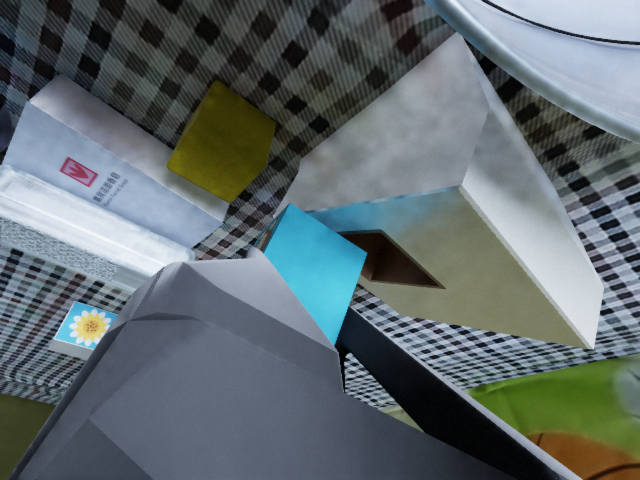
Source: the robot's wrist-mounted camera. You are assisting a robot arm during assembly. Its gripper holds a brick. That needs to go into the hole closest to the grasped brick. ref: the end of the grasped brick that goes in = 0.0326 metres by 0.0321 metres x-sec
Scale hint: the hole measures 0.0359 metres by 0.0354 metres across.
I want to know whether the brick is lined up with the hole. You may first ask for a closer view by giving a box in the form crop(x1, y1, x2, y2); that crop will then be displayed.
crop(150, 60, 520, 430)
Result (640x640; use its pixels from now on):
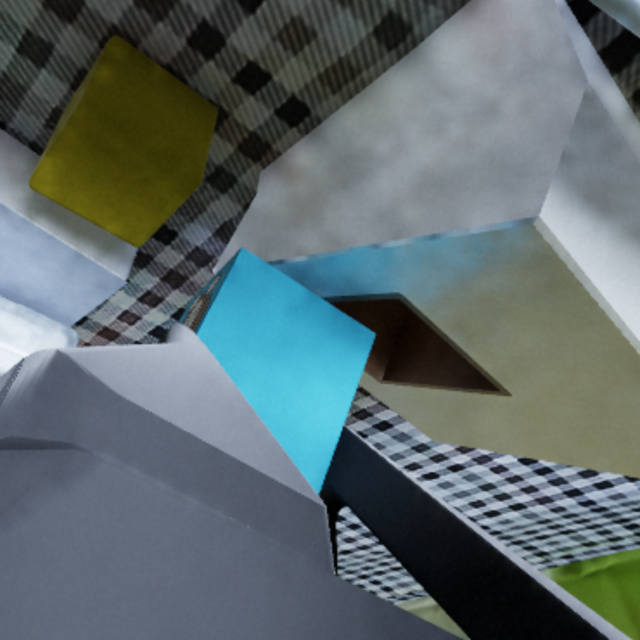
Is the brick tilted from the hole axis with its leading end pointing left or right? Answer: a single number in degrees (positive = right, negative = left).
-2
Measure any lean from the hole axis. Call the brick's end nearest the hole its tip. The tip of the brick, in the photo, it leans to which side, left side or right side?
left
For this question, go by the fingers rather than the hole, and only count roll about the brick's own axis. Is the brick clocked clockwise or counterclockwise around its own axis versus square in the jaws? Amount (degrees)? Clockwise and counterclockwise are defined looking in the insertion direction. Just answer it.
Counterclockwise, 6°
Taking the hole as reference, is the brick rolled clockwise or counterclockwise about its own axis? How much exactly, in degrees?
Counterclockwise, 17°
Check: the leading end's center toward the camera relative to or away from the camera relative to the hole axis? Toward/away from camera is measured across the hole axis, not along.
Toward
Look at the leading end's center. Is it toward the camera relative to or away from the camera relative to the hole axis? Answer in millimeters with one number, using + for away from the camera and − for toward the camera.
-2.6
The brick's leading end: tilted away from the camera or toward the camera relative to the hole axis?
Away
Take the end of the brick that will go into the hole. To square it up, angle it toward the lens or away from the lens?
Toward the lens
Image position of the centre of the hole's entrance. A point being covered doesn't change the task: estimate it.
(388, 346)
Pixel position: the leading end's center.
(277, 315)
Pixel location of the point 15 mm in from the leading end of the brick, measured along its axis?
(249, 374)
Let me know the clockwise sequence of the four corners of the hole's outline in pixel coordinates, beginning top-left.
(284, 304), (397, 297), (501, 391), (381, 381)
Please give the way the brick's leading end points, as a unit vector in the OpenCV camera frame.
[0.37, -0.80, 0.48]
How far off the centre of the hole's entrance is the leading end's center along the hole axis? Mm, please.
5.4 mm
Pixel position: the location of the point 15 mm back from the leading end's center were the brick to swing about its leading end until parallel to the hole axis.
(245, 376)
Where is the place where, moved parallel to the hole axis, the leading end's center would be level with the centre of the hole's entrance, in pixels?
(288, 294)
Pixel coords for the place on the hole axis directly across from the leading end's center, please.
(379, 368)
